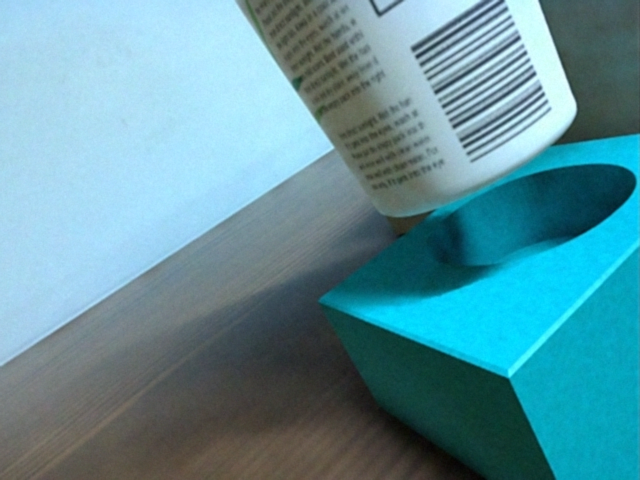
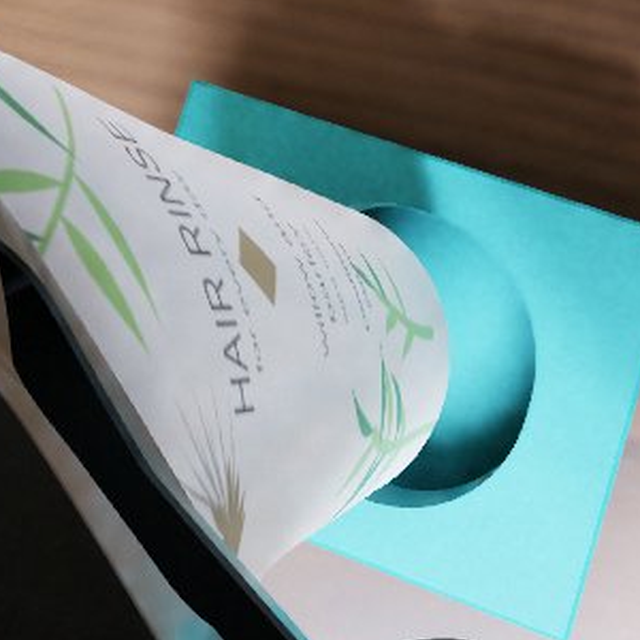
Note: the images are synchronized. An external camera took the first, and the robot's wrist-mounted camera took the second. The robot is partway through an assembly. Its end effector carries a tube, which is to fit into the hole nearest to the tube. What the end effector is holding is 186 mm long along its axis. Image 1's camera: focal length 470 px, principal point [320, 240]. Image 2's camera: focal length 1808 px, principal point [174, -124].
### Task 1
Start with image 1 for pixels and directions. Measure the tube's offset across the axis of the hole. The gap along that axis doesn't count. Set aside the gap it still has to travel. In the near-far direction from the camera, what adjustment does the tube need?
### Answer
Move it farther from the camera.
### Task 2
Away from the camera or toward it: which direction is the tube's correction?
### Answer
Away from the camera.
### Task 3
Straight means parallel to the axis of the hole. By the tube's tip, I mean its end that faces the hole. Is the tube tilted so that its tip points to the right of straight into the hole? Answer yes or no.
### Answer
yes
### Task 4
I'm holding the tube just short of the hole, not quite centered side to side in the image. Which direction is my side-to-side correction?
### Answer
Rightward.
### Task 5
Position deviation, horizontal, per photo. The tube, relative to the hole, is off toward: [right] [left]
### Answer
Left
